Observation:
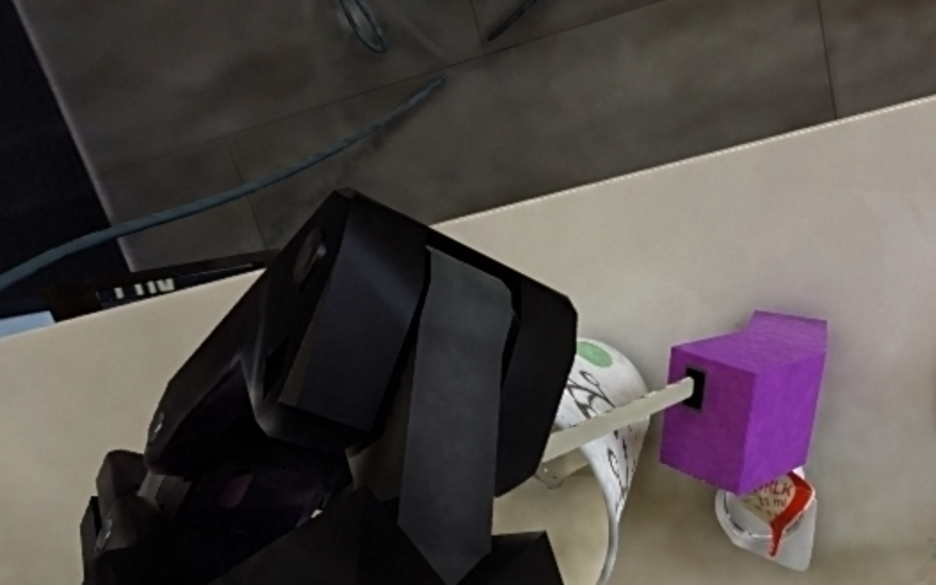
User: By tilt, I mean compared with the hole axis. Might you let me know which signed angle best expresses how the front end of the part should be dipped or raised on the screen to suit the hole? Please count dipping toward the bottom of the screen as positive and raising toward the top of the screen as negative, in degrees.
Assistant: +4.6°

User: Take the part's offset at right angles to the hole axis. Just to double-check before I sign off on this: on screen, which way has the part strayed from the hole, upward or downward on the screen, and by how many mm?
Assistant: Upward, 1.1 mm

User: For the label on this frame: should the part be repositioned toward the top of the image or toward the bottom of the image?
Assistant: Bottom

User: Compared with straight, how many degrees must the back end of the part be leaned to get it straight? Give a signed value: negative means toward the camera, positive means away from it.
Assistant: +2.1°

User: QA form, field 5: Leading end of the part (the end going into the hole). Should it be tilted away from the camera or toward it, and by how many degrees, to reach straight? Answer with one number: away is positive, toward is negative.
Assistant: -2.1°

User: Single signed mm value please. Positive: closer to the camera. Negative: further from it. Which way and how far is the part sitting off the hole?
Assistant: 4.4

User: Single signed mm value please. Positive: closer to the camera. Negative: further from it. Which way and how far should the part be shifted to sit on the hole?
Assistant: -4.4
